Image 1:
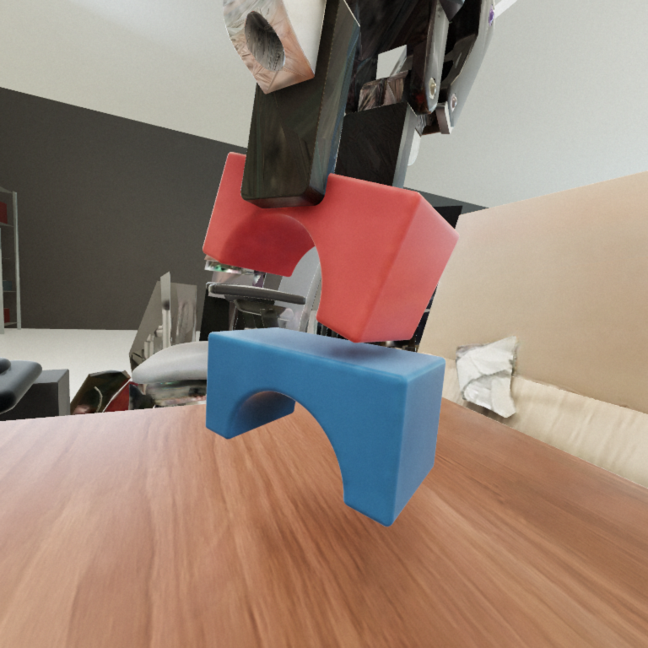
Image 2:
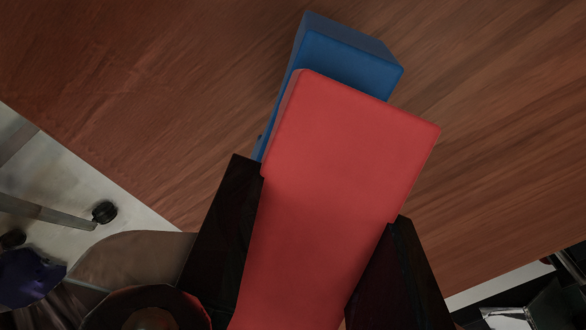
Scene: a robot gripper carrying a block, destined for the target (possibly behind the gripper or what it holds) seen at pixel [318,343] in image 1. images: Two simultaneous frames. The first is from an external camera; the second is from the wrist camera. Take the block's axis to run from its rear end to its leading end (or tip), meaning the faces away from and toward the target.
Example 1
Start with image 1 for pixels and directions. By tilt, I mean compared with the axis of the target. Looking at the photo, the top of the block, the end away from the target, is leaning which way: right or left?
right
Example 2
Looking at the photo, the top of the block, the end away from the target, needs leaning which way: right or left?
left
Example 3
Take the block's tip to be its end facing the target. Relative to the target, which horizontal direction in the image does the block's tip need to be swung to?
Right
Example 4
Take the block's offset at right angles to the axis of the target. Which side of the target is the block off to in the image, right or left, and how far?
Left, 6.2 mm
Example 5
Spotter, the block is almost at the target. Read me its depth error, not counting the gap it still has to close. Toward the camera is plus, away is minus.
-5.6 mm
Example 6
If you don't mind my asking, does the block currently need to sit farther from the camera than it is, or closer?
closer
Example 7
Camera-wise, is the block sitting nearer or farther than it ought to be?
farther
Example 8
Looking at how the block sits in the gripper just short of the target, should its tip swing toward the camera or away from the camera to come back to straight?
Its tip should swing 9° toward the camera.
